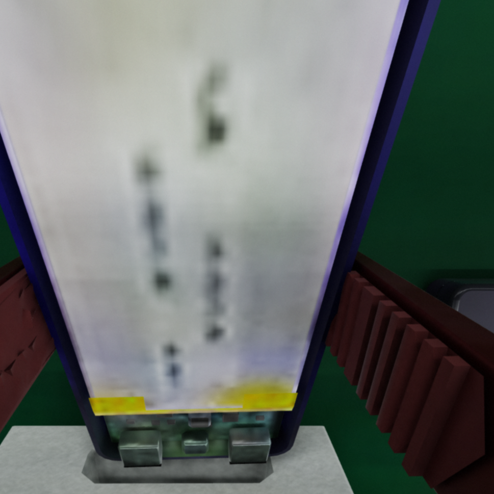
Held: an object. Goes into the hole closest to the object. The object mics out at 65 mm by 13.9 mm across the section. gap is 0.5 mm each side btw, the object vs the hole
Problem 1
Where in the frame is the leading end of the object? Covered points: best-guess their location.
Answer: (195, 448)
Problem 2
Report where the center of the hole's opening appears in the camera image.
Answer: (178, 463)
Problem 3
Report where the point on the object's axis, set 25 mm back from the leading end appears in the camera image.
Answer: (194, 406)
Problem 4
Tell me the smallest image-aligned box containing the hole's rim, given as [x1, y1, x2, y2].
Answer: [82, 446, 273, 483]
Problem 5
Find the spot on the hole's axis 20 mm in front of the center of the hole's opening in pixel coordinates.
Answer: (177, 421)
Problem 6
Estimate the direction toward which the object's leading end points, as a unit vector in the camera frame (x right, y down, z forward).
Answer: [0.00, 0.79, 0.62]
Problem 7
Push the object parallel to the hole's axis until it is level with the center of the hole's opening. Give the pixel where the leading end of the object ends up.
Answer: (195, 459)
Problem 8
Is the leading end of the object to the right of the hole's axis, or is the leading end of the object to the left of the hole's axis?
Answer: Right
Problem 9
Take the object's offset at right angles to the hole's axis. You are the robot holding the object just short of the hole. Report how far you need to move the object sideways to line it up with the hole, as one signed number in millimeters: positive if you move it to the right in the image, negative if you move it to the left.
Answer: -6 mm
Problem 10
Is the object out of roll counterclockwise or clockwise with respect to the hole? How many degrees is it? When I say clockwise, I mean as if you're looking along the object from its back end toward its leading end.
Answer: 1 degree counterclockwise
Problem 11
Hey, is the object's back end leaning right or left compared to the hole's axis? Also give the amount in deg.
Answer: 1 degree left
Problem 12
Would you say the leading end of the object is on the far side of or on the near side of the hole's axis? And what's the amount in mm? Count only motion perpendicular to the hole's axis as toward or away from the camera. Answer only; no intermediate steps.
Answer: 2 mm to the far side
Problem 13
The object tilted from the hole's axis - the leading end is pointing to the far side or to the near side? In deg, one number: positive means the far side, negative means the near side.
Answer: 12
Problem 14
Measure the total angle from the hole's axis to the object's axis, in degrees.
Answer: 12
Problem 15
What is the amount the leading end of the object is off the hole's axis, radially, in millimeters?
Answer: 6
